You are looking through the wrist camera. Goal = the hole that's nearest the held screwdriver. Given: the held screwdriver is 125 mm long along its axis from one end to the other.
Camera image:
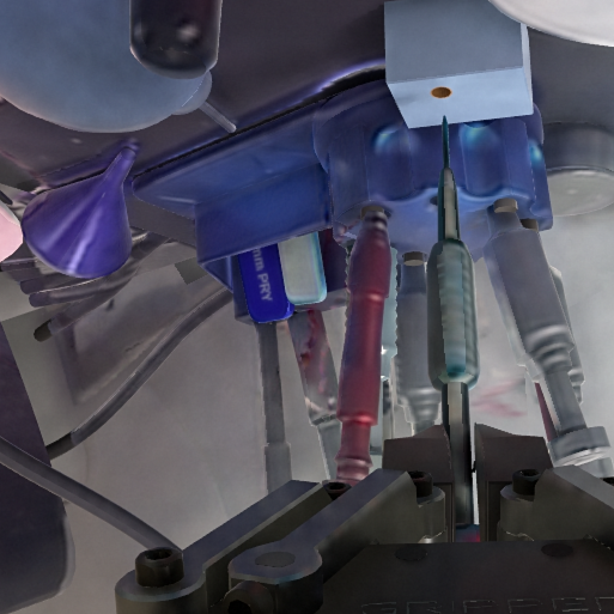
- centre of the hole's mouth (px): (441, 92)
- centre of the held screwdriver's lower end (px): (444, 116)
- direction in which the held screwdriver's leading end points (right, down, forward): [-0.04, -0.88, 0.48]
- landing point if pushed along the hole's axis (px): (443, 85)
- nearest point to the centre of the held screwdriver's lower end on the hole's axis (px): (442, 122)

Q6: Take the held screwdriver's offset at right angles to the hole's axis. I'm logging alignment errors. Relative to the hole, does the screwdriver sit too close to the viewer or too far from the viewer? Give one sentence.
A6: It sits too close to the viewer.

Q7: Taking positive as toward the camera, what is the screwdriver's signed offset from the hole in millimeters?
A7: +3.8 mm

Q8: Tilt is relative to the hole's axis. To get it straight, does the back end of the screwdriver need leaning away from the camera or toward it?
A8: Away from the camera

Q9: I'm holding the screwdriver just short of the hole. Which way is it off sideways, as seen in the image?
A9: Right.

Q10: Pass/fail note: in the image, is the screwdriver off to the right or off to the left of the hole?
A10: Off to the right
